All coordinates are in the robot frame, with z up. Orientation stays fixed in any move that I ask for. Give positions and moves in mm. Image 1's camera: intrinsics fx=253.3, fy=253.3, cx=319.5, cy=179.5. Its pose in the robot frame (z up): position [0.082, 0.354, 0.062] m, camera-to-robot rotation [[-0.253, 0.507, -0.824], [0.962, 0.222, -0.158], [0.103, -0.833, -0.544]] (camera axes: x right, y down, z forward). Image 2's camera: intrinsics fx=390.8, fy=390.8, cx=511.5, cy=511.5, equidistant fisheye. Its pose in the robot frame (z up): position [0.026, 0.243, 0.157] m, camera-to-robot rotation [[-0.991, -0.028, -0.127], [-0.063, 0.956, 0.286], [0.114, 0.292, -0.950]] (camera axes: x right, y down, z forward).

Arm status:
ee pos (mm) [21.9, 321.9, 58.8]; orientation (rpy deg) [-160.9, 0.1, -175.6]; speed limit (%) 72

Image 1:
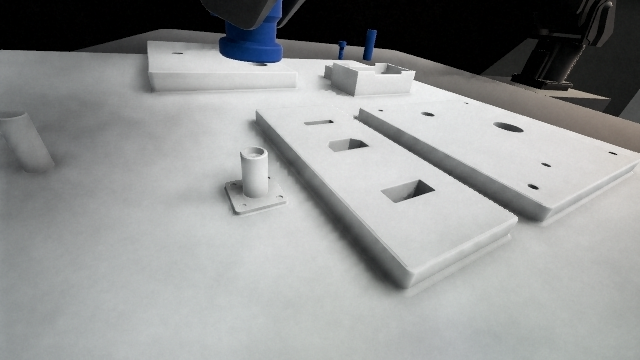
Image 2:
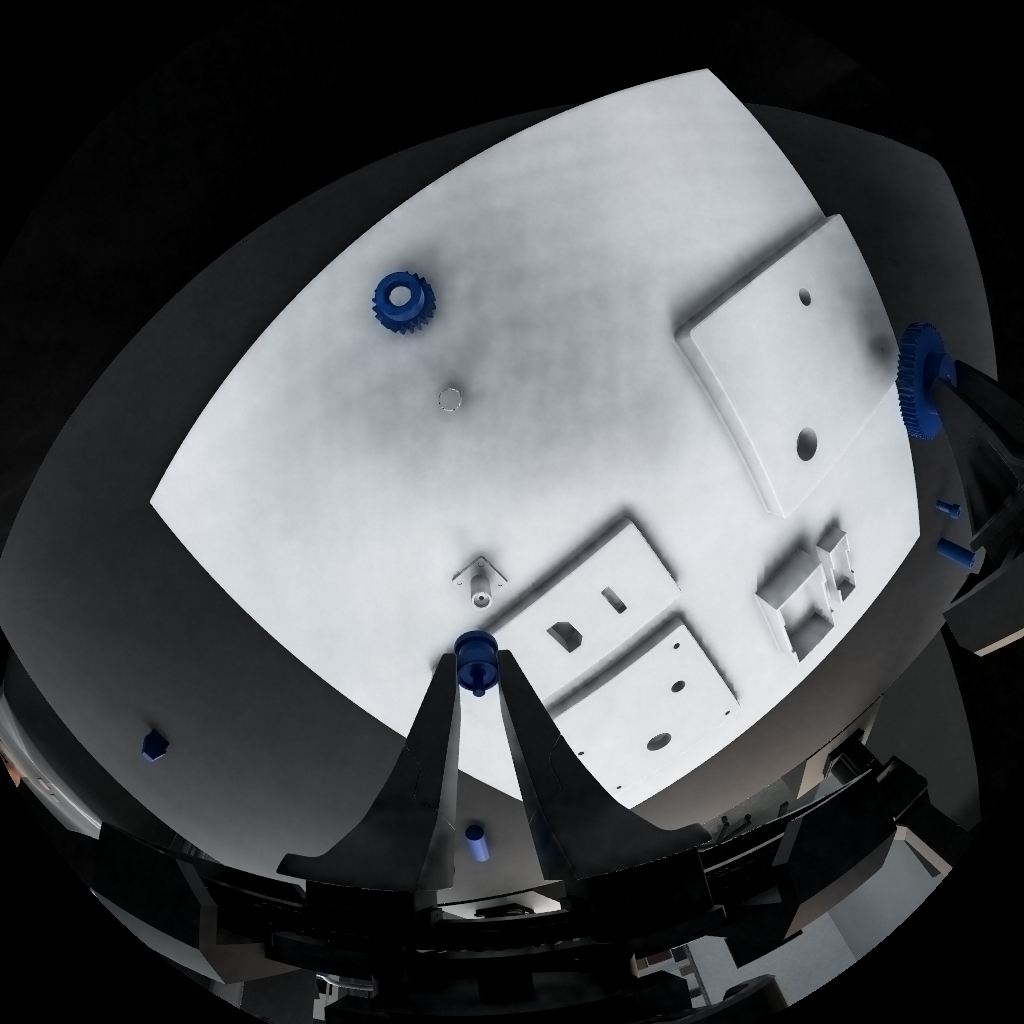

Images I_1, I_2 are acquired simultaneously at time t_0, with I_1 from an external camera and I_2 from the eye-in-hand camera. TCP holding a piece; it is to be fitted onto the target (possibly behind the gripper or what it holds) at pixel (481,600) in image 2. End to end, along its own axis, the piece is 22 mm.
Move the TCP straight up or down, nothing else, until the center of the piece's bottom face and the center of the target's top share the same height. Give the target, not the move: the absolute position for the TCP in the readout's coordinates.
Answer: [21.9, 321.9, 31.3]

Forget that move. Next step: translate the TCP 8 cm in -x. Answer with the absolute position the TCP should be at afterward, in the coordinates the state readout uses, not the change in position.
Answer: [-58.1, 321.9, 58.8]

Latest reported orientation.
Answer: [-160.9, 0.1, -175.6]
